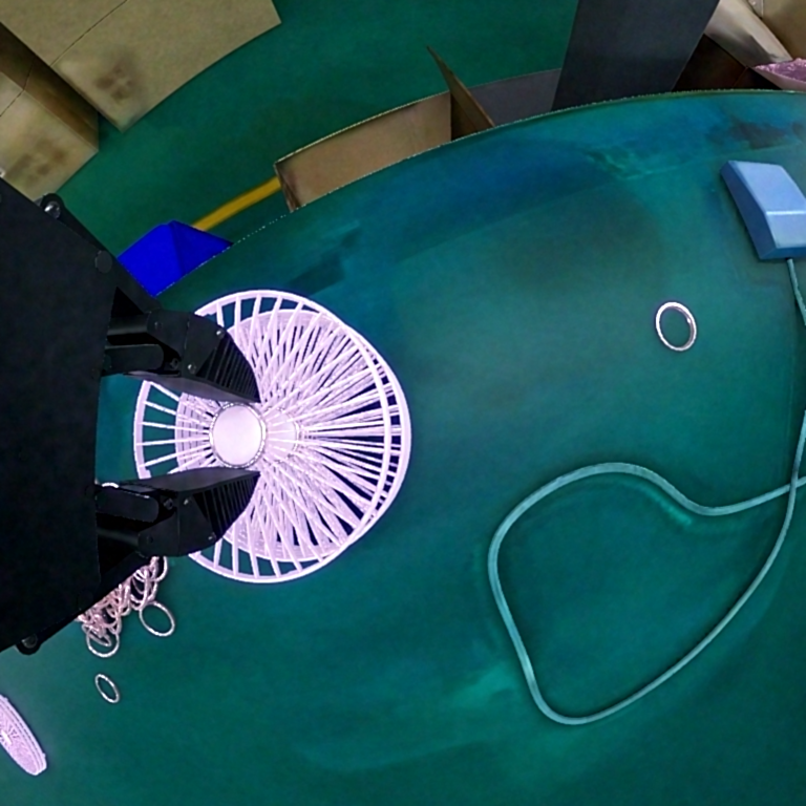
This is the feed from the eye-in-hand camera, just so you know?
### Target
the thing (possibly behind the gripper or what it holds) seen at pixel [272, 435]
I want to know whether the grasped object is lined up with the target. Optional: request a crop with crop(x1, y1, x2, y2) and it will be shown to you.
crop(60, 230, 460, 630)
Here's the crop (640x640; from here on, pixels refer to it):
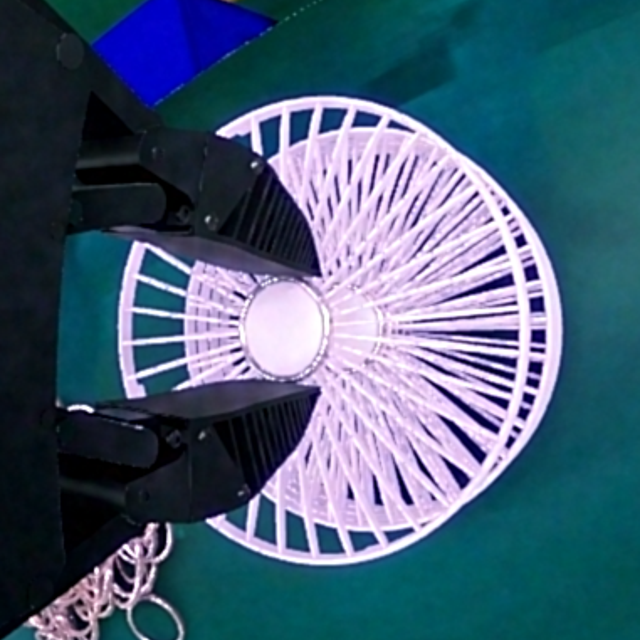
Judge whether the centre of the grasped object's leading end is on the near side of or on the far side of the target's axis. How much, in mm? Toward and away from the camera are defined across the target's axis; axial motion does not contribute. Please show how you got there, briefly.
Leading end at (301, 329), target at (340, 328)
Gap along the axis ≈ 22.9 mm
Pushed straight on, it lands at (333, 330)
Its miss has a component of 7.8 px to the far side
Scale that way ≈ 2.67 px/mm
Offset = 7.8 / 2.67 = 2.9 mm
=> 2.9 mm to the far side
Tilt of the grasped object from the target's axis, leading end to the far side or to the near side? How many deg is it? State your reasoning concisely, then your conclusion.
If it were straight, the grasped object would be seen about 28° from end-on
It's seen about 29° from end-on
Its rear end leans 29 - 28 = 1° to the far side, so its leading end points to the near side
=> 1 degree to the near side
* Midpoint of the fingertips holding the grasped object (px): (282, 329)
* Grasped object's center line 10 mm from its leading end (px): (285, 329)
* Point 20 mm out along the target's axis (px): (314, 328)
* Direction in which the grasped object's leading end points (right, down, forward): [0.12, 0.09, 0.99]
